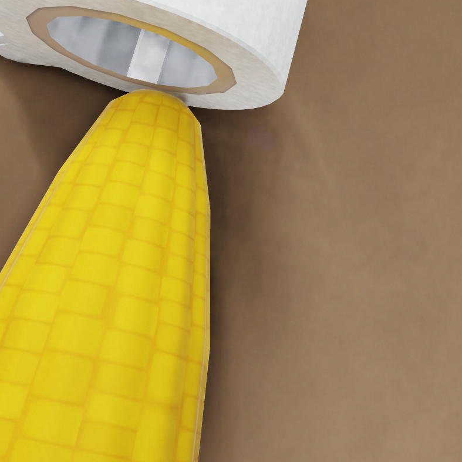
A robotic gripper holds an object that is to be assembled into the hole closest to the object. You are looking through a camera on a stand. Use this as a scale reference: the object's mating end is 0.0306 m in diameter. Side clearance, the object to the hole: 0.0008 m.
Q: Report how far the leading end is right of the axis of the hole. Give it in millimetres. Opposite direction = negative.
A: 7.4
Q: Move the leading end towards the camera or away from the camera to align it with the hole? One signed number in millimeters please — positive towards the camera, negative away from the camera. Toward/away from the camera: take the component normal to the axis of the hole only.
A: 16.3
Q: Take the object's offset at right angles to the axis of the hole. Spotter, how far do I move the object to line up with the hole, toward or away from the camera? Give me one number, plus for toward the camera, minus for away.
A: +16.3 mm
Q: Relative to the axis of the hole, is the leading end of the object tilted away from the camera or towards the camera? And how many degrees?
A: Away, 7 degrees
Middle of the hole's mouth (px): [132, 54]
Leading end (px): [159, 99]
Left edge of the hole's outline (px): [46, 27]
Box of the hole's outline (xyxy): [47, 16, 216, 87]
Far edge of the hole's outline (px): [127, 76]
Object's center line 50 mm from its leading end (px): [92, 351]
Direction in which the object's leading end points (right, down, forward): [0.19, -0.90, 0.39]
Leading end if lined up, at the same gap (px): [128, 67]
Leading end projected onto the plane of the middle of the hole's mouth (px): [162, 87]
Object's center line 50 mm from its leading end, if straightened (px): [83, 349]
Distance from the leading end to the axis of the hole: 17.9 mm
